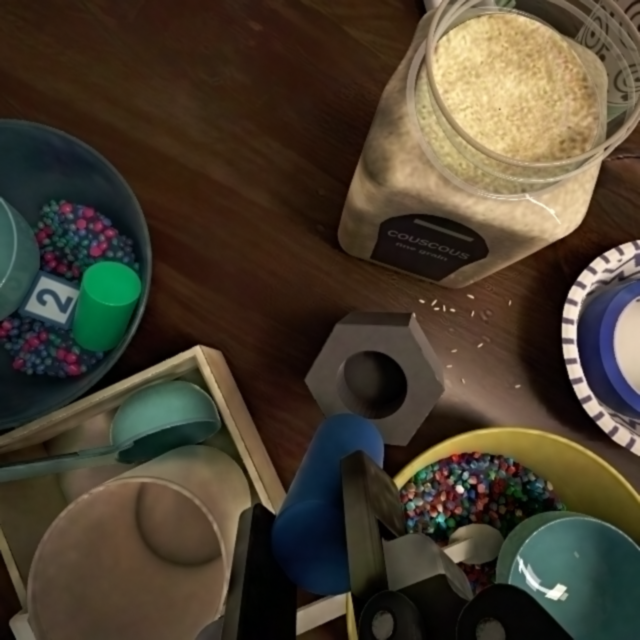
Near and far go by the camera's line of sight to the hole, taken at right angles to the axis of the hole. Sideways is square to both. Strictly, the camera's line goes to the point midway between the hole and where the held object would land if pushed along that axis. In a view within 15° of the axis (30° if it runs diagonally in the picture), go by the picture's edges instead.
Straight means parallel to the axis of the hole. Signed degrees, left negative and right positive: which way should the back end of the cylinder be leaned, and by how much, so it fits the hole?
-4°

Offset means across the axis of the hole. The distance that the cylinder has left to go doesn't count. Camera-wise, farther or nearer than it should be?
Farther

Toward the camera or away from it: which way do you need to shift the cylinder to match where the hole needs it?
Toward

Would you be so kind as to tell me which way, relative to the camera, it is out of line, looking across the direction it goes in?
Away from the camera
